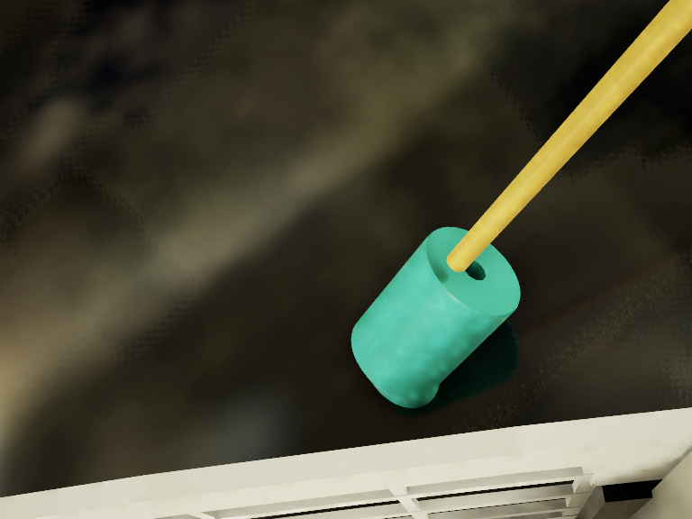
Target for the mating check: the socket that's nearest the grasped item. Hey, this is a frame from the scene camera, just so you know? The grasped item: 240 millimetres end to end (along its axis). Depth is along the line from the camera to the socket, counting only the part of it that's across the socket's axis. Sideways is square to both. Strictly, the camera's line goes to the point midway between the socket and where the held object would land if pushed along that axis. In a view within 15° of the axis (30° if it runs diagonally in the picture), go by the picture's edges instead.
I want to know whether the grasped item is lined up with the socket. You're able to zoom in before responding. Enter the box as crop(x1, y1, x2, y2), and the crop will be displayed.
crop(350, 170, 560, 380)
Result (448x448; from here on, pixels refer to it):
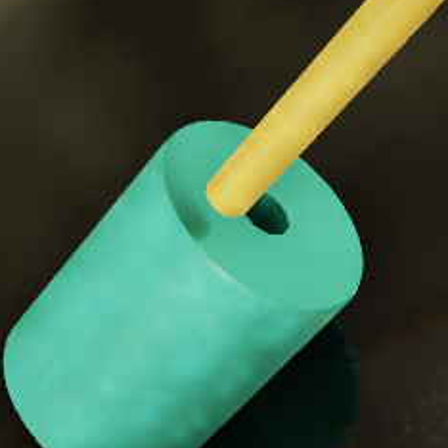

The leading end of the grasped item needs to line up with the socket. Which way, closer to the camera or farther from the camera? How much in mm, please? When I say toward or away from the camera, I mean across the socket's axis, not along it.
Farther, 9.4 mm

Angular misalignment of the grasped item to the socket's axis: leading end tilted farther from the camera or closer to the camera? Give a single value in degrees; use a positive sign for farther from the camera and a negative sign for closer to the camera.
-11

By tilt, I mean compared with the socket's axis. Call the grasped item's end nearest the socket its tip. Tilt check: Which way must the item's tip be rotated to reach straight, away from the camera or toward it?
The tip must be rotated 11° away from the camera.

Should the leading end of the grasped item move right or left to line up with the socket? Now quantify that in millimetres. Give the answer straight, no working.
Right, 3.7 mm

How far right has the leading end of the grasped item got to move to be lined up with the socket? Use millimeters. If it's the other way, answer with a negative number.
3.7

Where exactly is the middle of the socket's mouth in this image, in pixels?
(264, 211)

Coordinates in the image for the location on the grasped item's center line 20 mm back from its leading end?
(354, 55)

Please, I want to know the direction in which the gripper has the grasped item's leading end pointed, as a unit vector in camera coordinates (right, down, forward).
[-0.55, 0.68, 0.49]

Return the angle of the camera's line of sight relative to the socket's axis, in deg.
55°

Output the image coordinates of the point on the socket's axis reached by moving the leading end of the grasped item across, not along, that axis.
(285, 189)

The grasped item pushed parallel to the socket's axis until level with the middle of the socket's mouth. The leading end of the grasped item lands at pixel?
(200, 227)
